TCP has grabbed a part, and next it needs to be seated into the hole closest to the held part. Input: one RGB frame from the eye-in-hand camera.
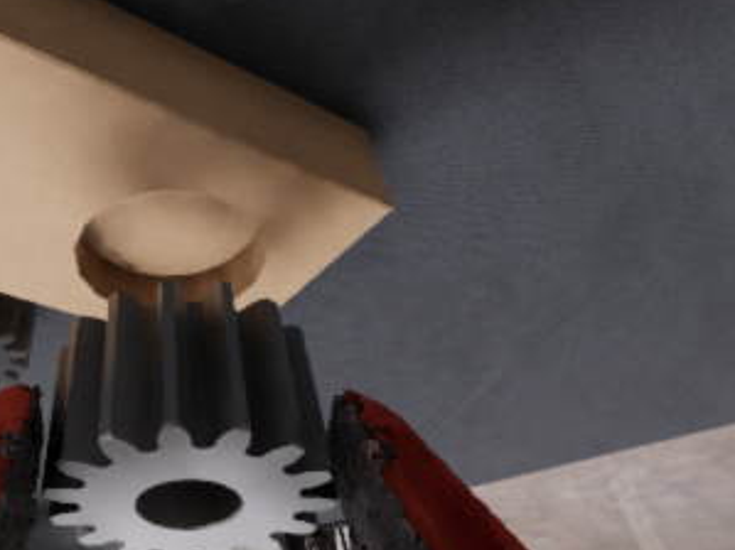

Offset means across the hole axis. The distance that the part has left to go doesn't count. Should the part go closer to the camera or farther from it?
Farther
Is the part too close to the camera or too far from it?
Too close
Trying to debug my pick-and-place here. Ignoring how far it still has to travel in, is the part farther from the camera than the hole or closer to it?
Closer
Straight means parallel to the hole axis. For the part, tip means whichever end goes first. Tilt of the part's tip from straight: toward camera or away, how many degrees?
Away, 6°
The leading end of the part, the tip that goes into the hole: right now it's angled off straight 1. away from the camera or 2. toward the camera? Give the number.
1
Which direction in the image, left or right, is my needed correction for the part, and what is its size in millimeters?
Left, 1.9 mm
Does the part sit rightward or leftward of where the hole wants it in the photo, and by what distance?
Rightward, 1.9 mm
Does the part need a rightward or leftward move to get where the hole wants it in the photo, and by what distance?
Leftward, 1.9 mm
